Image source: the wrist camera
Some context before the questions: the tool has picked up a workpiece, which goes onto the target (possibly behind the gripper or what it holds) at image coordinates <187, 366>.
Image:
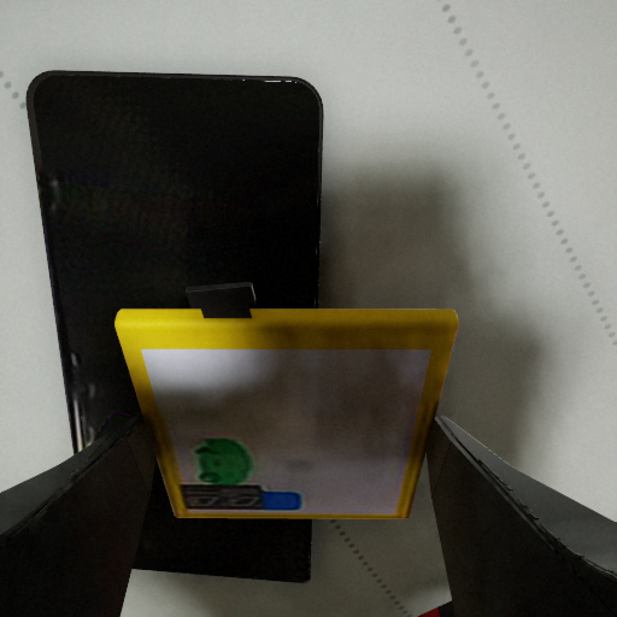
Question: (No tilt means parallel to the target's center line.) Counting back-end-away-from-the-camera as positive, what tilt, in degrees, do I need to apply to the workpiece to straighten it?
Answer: -23.6 degrees

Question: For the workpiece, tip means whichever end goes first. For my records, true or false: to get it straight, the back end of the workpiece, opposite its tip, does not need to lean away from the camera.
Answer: True

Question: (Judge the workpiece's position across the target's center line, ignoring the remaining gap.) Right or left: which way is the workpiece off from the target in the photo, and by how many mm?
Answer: Right, 28.9 mm

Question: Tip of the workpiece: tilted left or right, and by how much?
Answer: Left by 7.8°

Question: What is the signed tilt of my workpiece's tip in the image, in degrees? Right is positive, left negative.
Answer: -7.8°

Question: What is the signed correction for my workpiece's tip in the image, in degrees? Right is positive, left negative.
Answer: 7.8°
